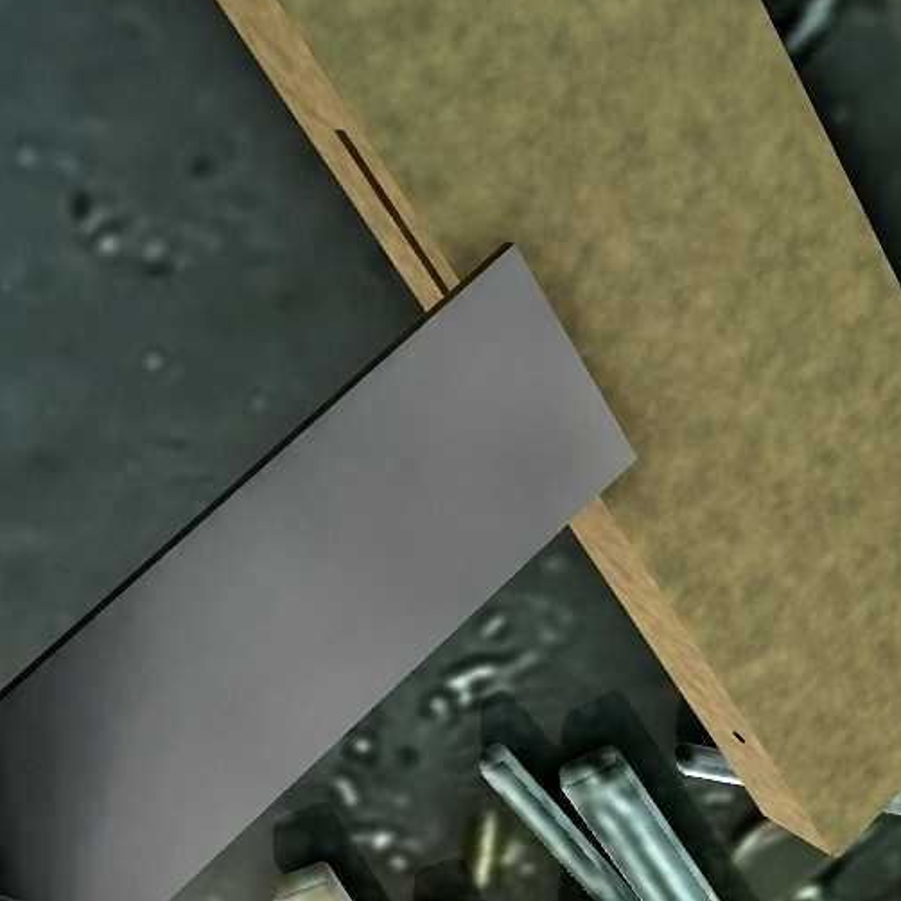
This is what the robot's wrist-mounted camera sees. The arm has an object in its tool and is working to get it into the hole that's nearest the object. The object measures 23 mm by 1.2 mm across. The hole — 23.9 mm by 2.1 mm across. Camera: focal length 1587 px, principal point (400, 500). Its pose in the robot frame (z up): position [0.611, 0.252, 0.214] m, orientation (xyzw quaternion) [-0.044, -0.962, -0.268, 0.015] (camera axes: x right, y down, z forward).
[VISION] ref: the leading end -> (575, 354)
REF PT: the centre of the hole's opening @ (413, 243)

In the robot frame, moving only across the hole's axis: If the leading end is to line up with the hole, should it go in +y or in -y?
-y
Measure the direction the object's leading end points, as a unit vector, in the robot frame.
[-0.78, -0.42, -0.46]
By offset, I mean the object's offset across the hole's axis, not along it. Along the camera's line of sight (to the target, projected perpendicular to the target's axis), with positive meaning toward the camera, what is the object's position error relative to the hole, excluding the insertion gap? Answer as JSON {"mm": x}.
{"mm": 14.2}
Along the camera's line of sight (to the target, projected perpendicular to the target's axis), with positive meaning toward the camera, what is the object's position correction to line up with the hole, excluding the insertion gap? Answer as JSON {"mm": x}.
{"mm": -14.2}
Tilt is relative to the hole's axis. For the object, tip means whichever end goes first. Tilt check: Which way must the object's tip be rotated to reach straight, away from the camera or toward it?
The tip must be rotated 2° away from the camera.
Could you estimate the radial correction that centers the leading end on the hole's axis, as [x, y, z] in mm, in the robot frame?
[12.2, -3.0, -17.1]
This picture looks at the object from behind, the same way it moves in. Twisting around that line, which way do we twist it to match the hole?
Counterclockwise.
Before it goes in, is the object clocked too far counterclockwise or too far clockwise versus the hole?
clockwise
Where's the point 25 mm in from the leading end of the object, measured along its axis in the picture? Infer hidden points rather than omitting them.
(342, 568)
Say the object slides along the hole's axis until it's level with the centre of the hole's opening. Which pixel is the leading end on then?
(583, 347)
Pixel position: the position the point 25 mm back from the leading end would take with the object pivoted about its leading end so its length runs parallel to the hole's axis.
(343, 568)
